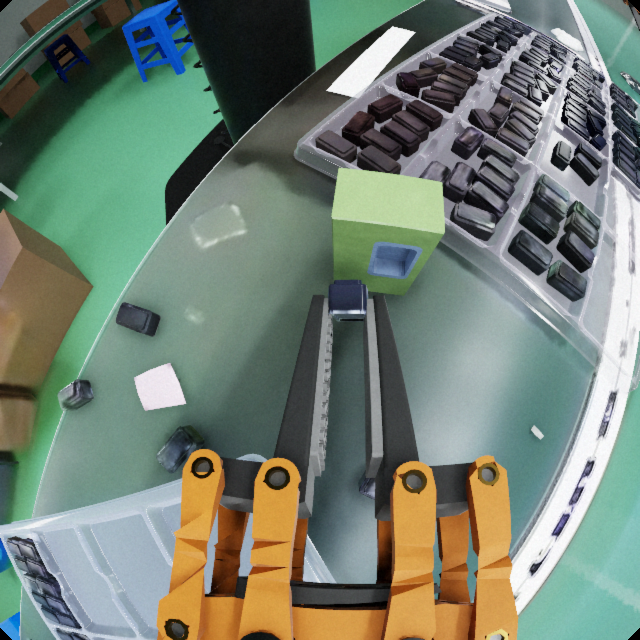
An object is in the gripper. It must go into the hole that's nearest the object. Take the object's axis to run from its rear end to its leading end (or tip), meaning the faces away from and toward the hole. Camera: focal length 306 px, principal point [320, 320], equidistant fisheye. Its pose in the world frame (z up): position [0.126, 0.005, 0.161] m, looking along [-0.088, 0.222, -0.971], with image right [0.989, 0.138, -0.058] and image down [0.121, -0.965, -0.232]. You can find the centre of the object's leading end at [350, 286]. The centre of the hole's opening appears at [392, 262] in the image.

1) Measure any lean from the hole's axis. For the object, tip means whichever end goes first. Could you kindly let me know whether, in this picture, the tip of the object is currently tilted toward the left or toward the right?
The tip is tilted toward the left.
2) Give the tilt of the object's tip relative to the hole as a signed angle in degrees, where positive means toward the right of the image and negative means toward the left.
-5.7°
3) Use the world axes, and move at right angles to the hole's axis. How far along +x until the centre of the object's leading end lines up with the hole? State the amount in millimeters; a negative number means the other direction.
16.8
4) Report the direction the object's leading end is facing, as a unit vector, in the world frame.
[-0.11, 0.99, 0.12]
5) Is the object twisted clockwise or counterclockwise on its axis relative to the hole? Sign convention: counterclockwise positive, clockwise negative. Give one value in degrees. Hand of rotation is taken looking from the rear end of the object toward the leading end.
7.3
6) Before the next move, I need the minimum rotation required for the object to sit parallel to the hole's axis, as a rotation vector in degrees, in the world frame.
[-7, 0, -6]
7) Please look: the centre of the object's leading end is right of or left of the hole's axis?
left
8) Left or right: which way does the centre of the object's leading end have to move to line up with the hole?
right
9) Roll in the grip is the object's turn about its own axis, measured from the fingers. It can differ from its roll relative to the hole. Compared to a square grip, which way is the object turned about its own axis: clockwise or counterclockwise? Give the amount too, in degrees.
6.2 degrees counterclockwise
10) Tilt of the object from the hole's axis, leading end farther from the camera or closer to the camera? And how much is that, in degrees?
7.3 degrees closer
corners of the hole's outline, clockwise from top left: [378, 244], [418, 250], [403, 277], [370, 272]
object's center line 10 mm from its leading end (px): [350, 310]
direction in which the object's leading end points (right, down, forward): [0.02, -0.99, 0.11]
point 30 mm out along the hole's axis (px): [387, 331]
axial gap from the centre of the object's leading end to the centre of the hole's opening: 13.2 mm
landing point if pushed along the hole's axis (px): [353, 257]
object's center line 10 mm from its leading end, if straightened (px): [347, 309]
